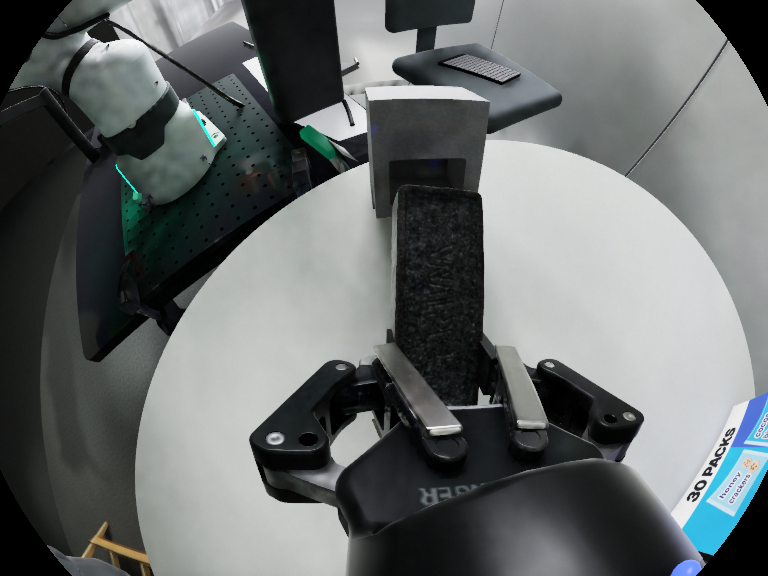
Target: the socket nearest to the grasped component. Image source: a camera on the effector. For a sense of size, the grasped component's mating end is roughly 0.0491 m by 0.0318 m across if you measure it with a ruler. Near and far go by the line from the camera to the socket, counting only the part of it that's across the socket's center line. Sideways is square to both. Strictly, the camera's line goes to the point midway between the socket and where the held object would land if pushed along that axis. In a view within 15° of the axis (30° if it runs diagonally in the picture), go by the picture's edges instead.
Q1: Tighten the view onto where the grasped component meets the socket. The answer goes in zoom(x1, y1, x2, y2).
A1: zoom(230, 80, 640, 490)
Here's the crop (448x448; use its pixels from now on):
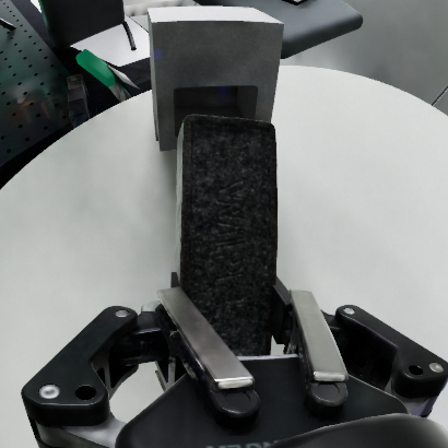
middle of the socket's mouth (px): (216, 111)
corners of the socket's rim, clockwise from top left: (173, 88), (258, 85), (252, 132), (174, 137)
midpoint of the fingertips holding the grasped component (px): (221, 289)
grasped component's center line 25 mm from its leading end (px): (224, 170)
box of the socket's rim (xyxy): [173, 85, 258, 137]
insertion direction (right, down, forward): [-0.10, -0.73, 0.67]
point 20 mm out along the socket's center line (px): (223, 127)
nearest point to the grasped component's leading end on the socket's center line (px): (223, 126)
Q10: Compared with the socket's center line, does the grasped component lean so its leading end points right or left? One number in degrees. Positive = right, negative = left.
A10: 23
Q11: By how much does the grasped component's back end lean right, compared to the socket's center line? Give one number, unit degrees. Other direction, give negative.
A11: -23
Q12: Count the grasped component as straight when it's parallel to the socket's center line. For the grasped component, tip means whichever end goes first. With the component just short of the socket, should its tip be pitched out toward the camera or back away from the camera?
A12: Back away from the camera
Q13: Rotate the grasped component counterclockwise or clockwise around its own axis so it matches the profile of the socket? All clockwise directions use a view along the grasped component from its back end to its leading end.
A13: counterclockwise
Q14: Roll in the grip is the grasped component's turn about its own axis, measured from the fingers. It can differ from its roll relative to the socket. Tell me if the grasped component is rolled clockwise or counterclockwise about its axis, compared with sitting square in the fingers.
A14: clockwise
